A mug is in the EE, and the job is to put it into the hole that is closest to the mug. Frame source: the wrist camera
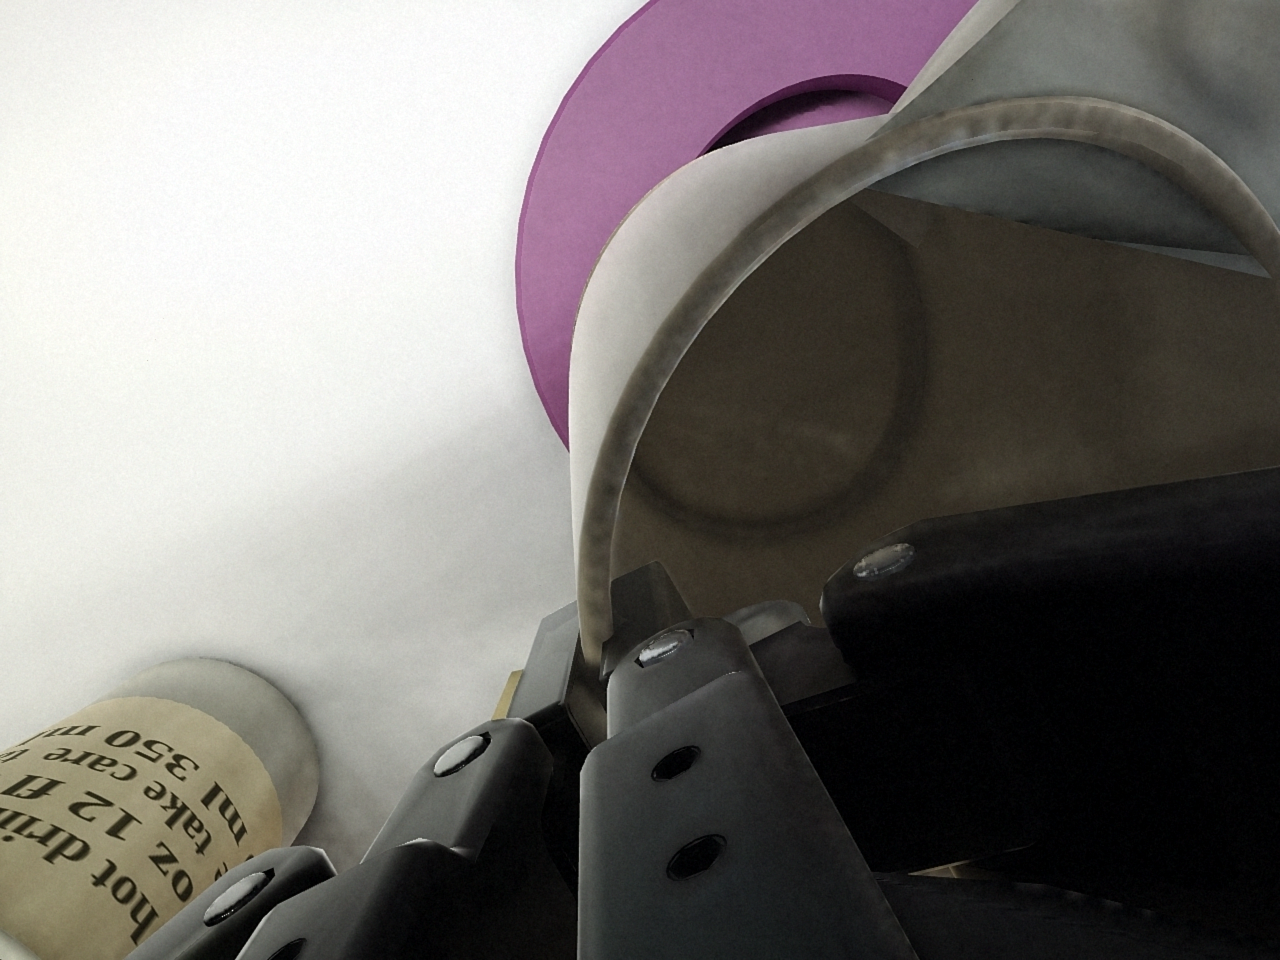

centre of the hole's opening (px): (835, 282)
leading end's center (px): (763, 357)
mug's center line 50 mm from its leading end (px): (837, 424)
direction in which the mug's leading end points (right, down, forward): [-0.11, -0.32, 0.94]
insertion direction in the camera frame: [0.03, -0.21, 0.98]
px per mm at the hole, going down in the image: 4.6
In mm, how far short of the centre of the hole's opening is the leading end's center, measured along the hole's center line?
Hard to tell from nearly end-on: roughly 8 to 32 mm. A look from the side would help.
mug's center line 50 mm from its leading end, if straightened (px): (795, 387)
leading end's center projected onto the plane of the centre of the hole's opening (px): (753, 347)
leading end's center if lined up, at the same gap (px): (857, 284)
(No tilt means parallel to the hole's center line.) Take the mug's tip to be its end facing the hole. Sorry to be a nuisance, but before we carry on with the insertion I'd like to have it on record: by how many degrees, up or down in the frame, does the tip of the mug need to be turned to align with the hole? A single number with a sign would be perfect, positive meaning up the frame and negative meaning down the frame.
-6.7°
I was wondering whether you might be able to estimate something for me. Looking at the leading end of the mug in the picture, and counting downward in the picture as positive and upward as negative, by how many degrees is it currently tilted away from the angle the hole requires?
-6.7°
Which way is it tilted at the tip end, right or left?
left
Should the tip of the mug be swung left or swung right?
It should be swung right.
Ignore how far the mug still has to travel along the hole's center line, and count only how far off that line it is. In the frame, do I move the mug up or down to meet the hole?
up
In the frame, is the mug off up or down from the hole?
down
